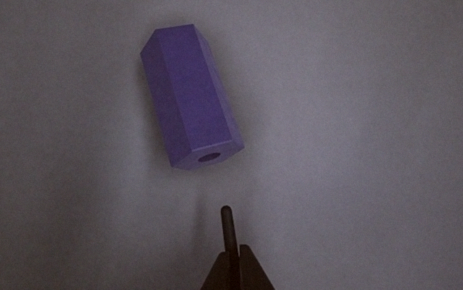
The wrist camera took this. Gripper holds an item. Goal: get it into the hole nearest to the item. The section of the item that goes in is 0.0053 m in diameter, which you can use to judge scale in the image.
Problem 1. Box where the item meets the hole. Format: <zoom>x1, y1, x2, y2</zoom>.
<zoom>130, 110, 310, 290</zoom>
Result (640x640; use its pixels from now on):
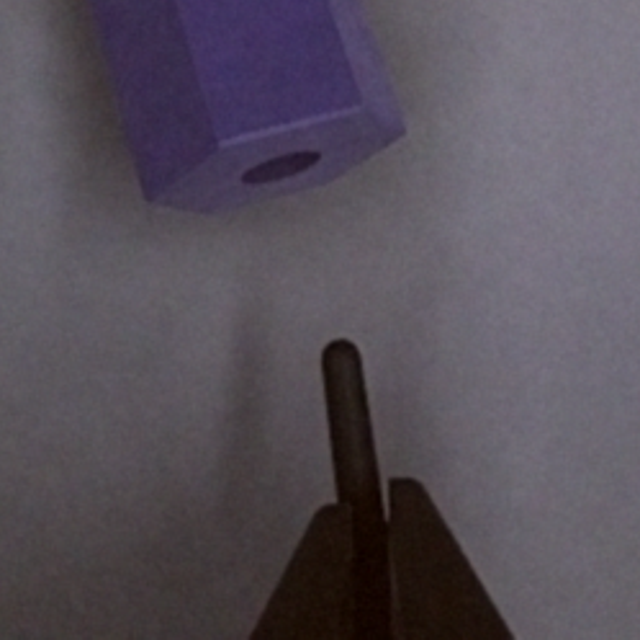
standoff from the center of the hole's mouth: 17 mm

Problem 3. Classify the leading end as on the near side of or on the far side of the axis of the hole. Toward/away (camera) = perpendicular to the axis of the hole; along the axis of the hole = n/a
far side

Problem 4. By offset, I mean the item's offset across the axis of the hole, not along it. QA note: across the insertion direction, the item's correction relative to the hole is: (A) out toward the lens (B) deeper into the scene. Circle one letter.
A
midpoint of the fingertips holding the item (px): (370, 538)

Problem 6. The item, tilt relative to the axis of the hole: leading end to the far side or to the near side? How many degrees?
22° to the near side

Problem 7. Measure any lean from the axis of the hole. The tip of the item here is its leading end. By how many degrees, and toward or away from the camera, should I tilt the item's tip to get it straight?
22 degrees, away from the camera.
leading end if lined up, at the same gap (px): (333, 333)

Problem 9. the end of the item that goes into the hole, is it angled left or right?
right

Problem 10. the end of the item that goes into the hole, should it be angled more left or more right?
left
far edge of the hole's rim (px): (284, 177)
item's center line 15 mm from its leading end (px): (357, 484)
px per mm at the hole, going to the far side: 2.6
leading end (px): (338, 340)
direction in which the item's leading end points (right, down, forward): [-0.13, -0.99, -0.09]
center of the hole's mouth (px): (281, 167)
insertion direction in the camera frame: [-0.31, -0.91, 0.27]
